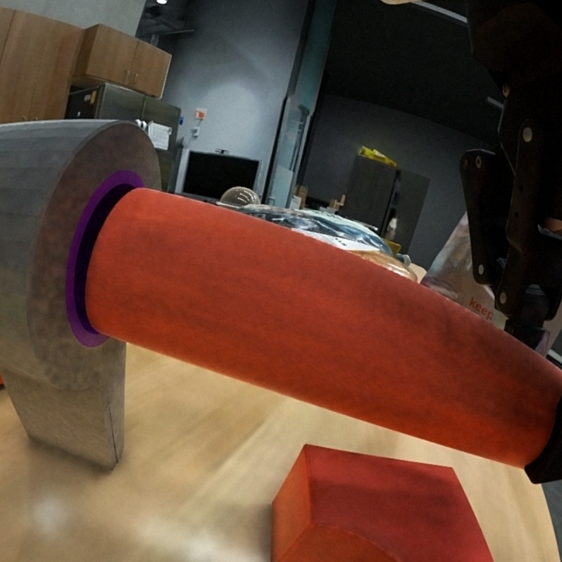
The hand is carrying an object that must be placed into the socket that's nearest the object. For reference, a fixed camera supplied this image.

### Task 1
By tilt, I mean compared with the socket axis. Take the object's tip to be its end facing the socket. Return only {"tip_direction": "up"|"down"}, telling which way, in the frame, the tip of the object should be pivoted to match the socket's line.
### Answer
{"tip_direction": "down"}
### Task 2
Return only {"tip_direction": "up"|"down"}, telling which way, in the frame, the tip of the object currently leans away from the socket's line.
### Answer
{"tip_direction": "up"}
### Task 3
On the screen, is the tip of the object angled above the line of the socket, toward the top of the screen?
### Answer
Yes
